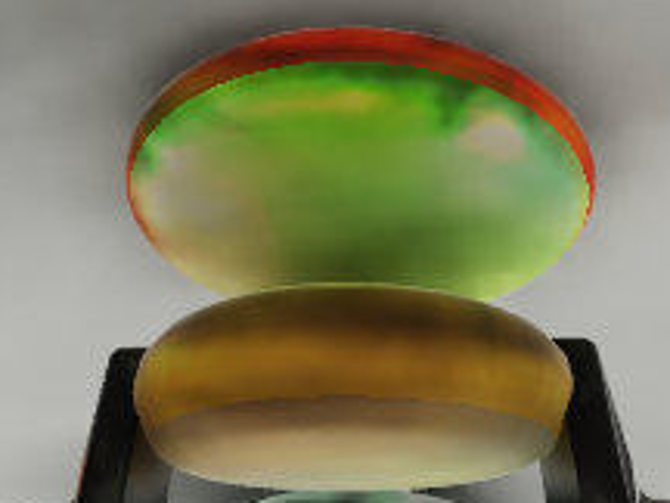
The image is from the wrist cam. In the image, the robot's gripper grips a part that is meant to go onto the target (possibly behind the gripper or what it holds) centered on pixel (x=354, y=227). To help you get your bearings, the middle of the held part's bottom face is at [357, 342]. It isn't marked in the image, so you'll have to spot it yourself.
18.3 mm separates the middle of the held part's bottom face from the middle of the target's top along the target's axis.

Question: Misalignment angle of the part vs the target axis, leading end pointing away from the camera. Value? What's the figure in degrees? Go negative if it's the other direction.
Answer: -8
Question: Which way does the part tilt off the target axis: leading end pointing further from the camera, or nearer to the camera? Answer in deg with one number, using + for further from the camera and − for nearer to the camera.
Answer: -8
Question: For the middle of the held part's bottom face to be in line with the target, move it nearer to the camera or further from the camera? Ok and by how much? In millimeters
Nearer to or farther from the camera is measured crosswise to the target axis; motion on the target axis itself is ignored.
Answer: nearer, 4.9 mm
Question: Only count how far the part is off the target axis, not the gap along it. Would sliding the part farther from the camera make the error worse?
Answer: Yes
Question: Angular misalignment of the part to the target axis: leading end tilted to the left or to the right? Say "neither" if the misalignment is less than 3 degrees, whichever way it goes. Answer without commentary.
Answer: neither
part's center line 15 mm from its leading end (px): [356, 437]
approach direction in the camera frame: [0.03, -0.87, 0.50]
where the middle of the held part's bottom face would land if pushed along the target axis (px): [361, 245]
